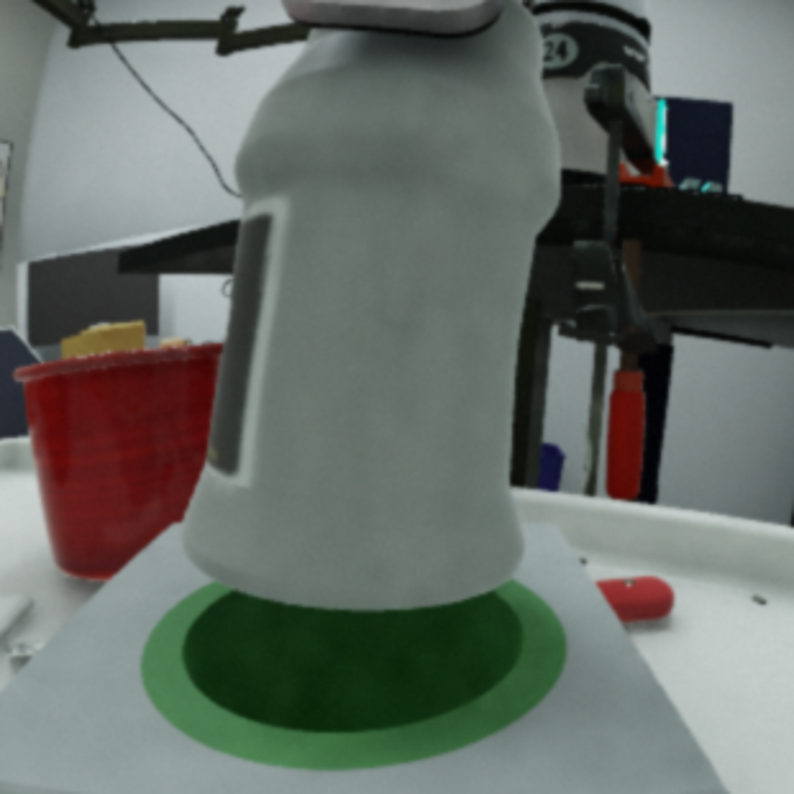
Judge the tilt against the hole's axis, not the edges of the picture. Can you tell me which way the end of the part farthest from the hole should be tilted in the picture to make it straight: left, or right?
Left
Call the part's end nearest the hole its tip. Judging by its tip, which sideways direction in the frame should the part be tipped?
Right
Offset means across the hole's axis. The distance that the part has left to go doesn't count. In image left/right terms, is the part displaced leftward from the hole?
No
